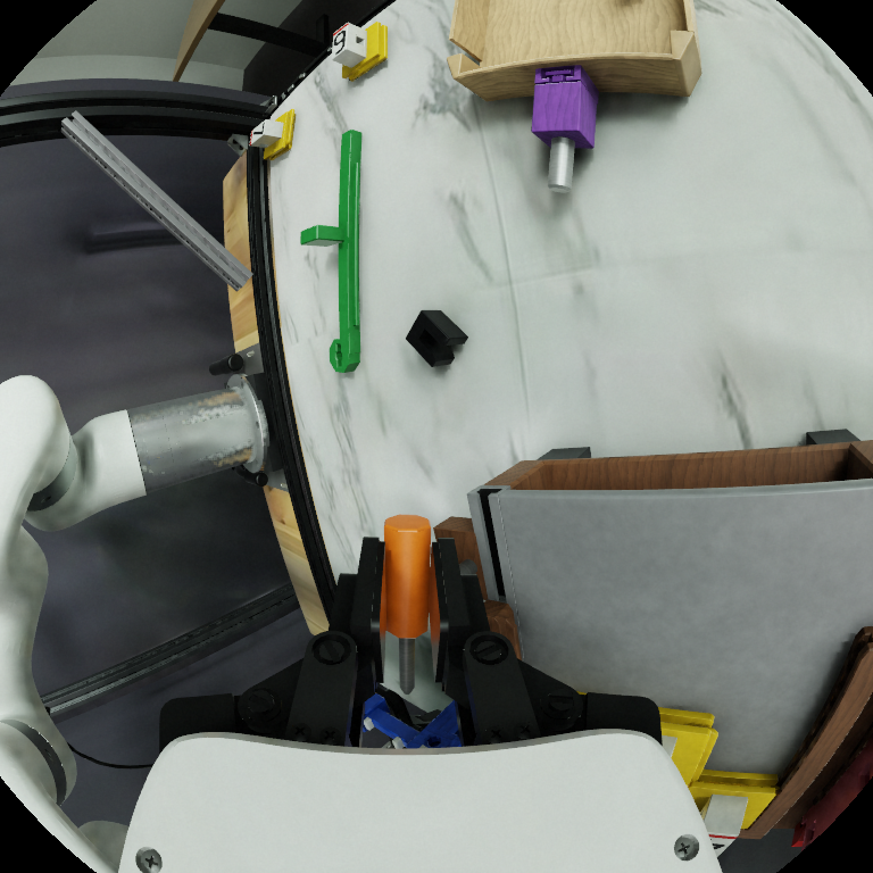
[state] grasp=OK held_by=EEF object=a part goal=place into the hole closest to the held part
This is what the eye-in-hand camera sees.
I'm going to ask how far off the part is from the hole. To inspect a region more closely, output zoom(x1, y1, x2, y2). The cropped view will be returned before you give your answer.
zoom(340, 620, 490, 770)
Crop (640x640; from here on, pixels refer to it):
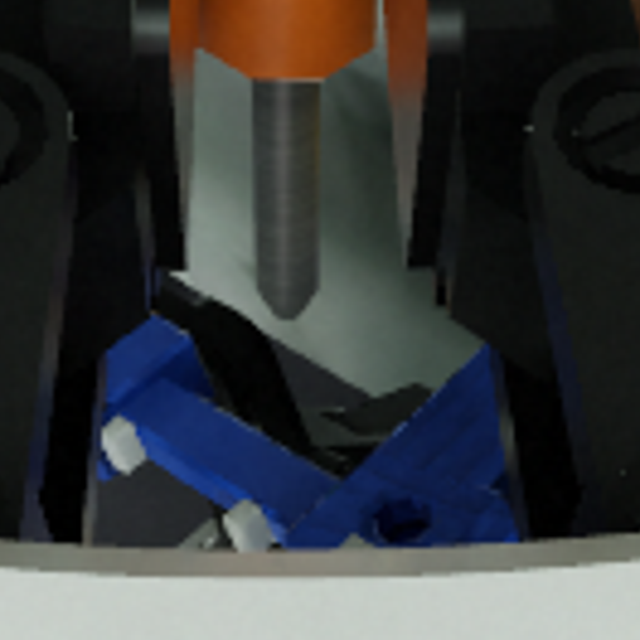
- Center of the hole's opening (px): [399, 515]
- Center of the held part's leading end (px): [287, 311]
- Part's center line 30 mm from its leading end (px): [285, 82]
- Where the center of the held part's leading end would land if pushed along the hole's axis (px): [374, 529]
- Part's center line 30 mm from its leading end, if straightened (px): [204, 86]
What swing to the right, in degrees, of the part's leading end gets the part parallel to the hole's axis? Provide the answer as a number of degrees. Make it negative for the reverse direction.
+13
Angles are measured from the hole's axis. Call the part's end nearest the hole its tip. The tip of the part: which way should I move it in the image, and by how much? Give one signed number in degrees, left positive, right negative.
-13°
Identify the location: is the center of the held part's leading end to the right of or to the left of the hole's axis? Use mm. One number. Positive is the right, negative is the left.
-3.2
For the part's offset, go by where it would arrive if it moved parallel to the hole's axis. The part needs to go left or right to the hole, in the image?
Right
